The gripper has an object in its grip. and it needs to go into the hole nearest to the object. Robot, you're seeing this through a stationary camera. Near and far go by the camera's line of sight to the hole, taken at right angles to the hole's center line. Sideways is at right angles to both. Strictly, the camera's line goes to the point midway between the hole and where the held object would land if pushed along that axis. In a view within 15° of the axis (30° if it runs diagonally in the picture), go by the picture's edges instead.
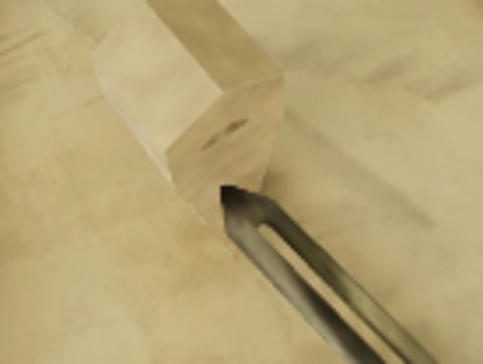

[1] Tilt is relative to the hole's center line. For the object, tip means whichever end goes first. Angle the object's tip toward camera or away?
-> away

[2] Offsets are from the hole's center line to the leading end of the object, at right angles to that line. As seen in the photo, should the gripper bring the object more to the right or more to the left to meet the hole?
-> It should bring it more to the right.

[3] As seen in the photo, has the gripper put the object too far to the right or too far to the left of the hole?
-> It has put it too far to the left.

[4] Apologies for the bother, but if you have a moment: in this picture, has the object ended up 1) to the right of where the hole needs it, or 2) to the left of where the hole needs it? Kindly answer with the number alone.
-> 2

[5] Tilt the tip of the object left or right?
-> Right
